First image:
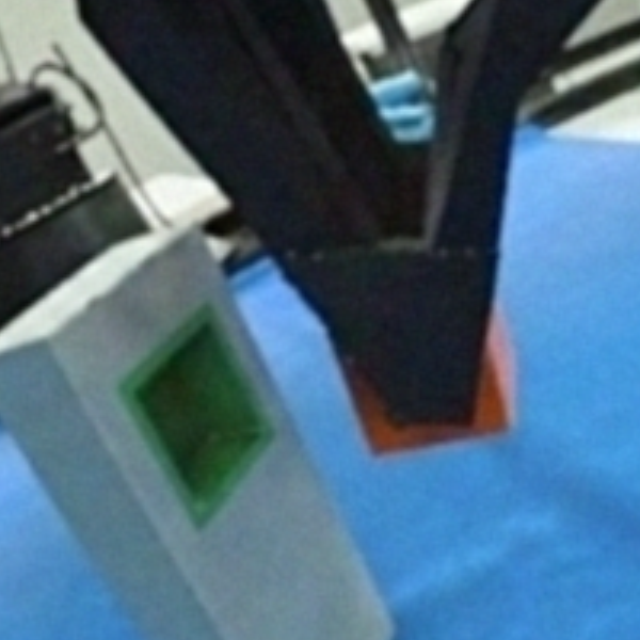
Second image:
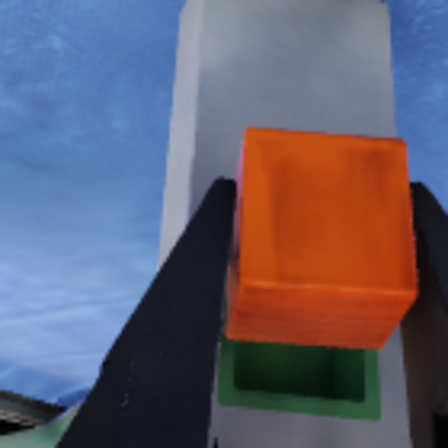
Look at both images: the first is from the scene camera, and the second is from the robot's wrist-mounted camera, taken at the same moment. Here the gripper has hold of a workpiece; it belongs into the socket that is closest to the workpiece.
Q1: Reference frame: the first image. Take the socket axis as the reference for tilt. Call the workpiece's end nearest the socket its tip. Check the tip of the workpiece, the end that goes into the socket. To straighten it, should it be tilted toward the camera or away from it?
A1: Away from it
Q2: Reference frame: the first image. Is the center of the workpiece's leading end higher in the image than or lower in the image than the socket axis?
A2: higher
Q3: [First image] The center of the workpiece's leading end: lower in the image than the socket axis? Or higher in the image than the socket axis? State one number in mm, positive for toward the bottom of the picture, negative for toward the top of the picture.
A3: -4.1
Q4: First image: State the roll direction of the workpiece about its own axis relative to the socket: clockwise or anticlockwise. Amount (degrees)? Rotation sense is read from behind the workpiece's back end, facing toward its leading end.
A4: clockwise, 0.8 deg
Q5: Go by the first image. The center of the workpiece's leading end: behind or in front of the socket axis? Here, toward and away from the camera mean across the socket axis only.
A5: behind
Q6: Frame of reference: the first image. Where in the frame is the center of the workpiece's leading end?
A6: [360, 362]
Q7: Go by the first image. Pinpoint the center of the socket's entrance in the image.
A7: [204, 413]
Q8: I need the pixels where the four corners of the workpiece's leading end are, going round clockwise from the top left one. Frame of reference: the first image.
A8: [350, 272], [391, 389], [371, 460], [322, 329]
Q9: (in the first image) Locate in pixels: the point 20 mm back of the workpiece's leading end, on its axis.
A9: [470, 338]
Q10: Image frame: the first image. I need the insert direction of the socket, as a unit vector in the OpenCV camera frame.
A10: [-0.81, 0.10, 0.57]
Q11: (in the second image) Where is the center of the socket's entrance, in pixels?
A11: [300, 324]
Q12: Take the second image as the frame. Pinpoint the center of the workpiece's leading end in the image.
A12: [304, 269]
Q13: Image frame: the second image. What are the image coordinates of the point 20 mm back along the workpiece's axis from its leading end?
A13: [322, 219]
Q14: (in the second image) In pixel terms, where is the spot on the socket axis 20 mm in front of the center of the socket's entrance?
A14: [340, 295]
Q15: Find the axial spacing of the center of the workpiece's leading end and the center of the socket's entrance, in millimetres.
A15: 29.2 mm
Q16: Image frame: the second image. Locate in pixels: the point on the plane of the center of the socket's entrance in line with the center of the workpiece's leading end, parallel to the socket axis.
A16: [249, 314]
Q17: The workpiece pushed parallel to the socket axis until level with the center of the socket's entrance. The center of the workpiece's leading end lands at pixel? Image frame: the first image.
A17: [231, 386]
